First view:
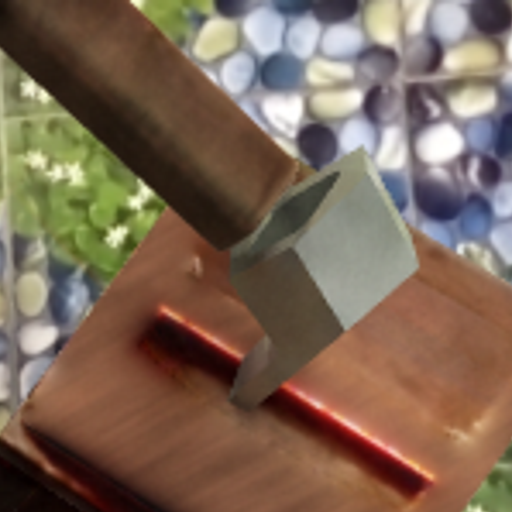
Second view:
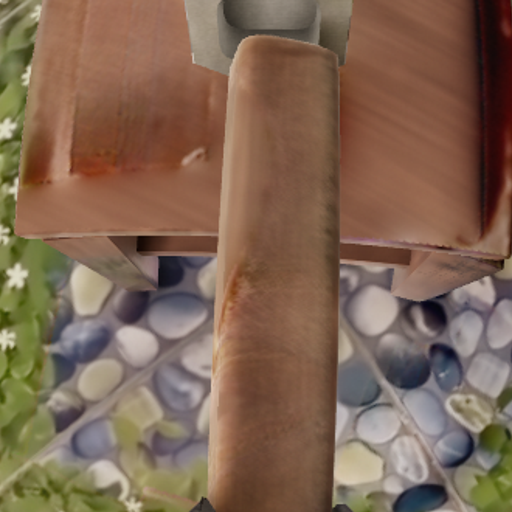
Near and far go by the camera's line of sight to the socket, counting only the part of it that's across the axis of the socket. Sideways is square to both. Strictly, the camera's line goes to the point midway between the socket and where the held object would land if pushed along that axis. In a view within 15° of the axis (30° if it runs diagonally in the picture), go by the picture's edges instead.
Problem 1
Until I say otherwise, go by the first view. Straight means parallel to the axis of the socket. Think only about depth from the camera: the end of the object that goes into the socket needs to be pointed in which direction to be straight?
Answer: Away from the camera

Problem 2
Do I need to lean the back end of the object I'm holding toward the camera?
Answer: Yes.

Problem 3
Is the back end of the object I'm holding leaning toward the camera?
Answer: No.

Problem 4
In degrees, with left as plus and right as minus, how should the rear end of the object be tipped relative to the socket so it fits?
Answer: -10°

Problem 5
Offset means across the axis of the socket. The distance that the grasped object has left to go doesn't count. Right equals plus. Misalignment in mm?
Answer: -7.4 mm
